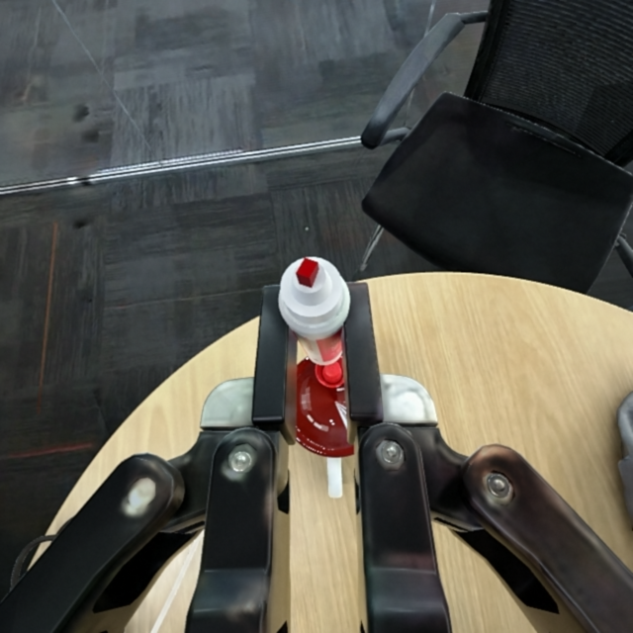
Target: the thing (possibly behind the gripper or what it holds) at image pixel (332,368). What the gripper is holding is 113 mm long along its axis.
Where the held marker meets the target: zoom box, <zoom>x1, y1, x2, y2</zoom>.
<zoom>260, 310, 360, 410</zoom>
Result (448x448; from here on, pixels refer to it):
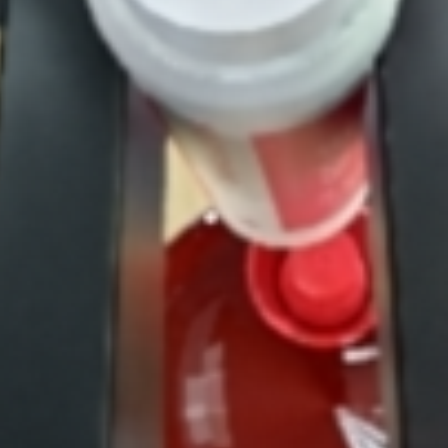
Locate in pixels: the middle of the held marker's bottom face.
[287, 162]
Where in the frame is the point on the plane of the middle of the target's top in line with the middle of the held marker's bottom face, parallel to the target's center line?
[293, 212]
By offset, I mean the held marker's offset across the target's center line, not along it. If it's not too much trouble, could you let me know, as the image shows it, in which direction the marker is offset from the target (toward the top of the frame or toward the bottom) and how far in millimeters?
Toward the top of the frame, 6.0 mm
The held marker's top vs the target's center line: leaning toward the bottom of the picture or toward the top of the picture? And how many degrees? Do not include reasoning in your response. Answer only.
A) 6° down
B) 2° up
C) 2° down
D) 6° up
A
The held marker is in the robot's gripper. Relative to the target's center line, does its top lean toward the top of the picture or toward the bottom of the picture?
down
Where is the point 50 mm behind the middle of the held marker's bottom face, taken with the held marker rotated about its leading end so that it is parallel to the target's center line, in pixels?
[269, 15]
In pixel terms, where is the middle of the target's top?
[322, 260]
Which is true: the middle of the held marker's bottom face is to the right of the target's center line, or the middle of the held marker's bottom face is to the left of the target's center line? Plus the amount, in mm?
left, 3.5 mm
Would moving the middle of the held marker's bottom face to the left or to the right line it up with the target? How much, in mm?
right, 3.5 mm
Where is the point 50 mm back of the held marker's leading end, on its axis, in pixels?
[269, 81]
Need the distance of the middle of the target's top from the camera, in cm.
19.8 cm
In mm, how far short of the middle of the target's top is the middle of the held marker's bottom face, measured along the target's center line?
Unclear from nearly end-on: probably 12 to 33 mm. A look from the side would help.
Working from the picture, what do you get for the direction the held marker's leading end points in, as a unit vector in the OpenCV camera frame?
[0.05, 0.20, 0.98]
